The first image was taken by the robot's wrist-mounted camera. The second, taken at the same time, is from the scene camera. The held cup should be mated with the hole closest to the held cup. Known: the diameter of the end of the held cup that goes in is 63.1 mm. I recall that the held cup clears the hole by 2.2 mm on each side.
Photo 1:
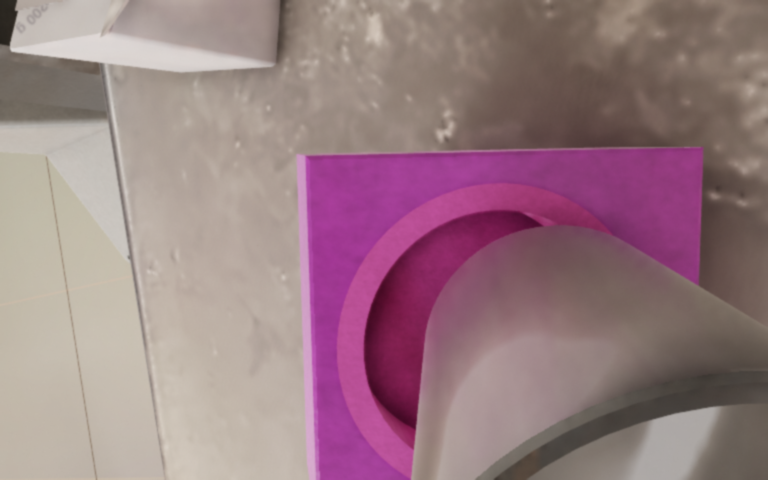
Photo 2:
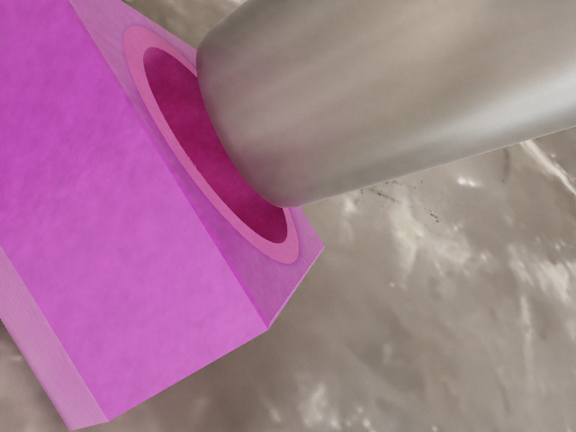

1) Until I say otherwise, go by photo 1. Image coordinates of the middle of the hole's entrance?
[497, 344]

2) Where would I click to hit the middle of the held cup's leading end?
[547, 339]

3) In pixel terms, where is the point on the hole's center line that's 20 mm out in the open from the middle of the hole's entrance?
[524, 367]

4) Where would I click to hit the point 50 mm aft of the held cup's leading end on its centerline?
[606, 457]

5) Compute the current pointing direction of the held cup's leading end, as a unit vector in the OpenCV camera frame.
[0.00, -0.29, 0.96]

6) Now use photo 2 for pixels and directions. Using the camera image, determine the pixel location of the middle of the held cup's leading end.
[251, 124]

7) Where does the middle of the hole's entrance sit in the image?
[224, 146]

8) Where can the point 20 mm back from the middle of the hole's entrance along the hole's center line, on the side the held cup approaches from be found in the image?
[279, 108]

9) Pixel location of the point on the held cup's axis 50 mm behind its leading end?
[402, 49]

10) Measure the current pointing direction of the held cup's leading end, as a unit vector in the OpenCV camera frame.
[-0.86, 0.35, 0.37]

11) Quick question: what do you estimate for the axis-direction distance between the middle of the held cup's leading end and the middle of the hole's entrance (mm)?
8.8 mm

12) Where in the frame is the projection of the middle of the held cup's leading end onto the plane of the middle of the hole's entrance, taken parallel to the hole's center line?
[228, 139]

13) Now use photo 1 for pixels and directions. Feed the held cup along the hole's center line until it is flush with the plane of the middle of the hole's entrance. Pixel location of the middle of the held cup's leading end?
[534, 330]

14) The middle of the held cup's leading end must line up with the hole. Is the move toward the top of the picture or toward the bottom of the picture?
Down

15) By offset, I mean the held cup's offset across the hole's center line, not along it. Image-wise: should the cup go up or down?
Down

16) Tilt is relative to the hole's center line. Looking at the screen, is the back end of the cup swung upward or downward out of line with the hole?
downward

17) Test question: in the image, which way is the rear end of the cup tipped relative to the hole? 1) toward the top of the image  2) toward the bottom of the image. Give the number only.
2

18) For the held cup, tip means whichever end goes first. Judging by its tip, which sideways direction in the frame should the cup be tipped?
Left

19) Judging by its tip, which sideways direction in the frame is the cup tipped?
Right
